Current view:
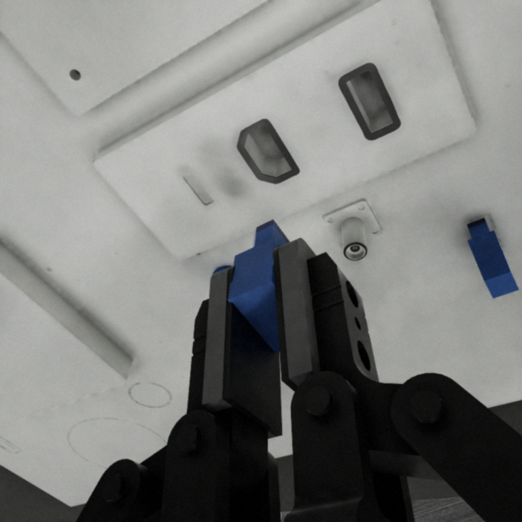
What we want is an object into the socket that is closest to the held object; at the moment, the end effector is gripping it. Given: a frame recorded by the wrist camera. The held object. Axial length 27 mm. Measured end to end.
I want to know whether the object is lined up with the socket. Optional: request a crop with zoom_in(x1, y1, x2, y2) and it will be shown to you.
zoom_in(130, 30, 430, 330)
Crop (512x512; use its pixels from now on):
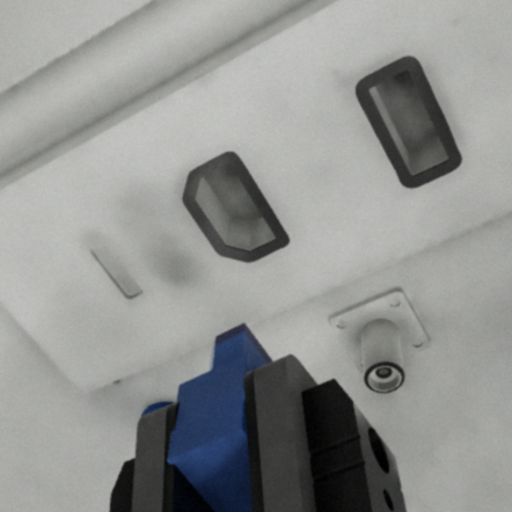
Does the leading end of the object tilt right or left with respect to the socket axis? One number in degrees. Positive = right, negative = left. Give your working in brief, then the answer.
Leading end at (252, 371)
20 mm back along its center line: (247, 459)
If it were straight, that would be at (246, 460)
The difference has a component of 0.1 px right
At about 6.99 px/mm, that's 0.1 / 6.99 = 0.0 mm
Its back end leans asin(0.0 / 20) = 0° that way
So: 0
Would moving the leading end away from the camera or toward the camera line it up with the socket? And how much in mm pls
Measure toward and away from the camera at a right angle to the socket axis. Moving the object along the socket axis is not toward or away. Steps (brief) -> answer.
Leading end at (252, 371), socket at (232, 213)
Gap along the axis ≈ 42.9 mm
Pushed straight in, it lands at (261, 230)
Its miss has a component of 14.5 px away from the camera
Scale that way ≈ 4.52 px/mm
Offset = 14.5 / 4.52 = 3.2 mm
So: Toward, 3.2 mm
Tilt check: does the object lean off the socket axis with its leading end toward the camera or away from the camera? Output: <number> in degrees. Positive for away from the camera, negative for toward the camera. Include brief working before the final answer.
If it were straight, the object would be seen about 40° from end-on
It's seen about 39° from end-on
Its back end leans 40 - 39 = 1° toward the camera, so its leading end points away from the camera
So: 1
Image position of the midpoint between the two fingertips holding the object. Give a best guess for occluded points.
(249, 455)
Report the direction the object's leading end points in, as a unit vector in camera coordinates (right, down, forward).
[0.06, -0.65, 0.76]
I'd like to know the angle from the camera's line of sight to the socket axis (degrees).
30 degrees
